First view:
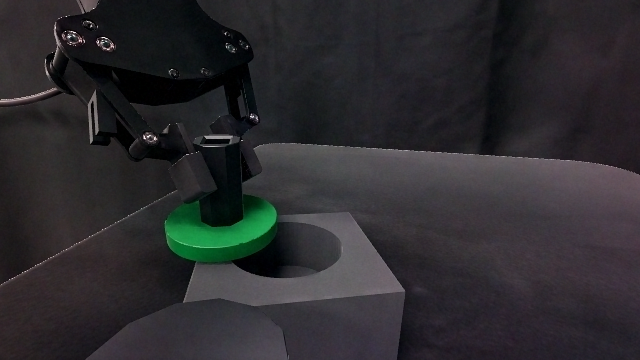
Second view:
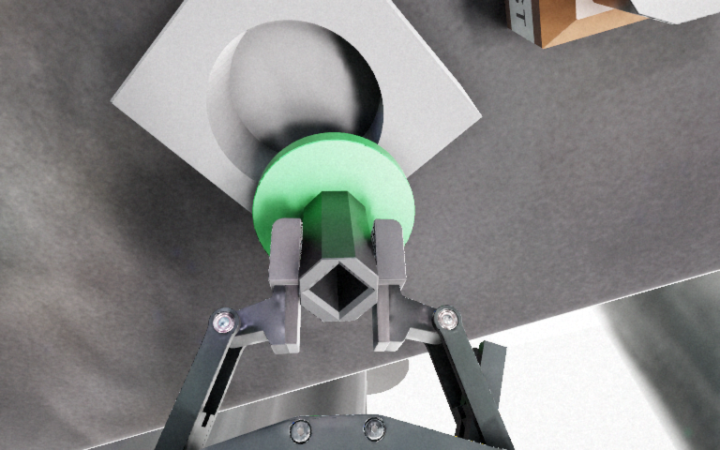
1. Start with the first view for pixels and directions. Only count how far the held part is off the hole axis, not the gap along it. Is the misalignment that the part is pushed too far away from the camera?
Yes
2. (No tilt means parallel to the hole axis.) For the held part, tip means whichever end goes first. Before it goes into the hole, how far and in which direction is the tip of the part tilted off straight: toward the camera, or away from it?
6° away from the camera
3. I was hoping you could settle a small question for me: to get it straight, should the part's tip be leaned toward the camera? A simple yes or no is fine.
Yes
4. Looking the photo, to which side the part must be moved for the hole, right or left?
Right
